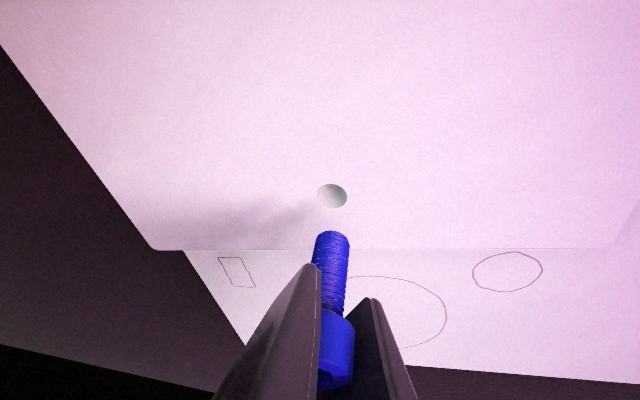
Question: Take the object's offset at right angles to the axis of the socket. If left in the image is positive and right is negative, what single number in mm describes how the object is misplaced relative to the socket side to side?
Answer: -2.4 mm

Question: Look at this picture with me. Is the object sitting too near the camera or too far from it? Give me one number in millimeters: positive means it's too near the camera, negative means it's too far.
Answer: +3.0 mm

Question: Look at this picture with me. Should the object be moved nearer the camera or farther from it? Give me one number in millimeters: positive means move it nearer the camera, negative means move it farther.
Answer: -3.0 mm
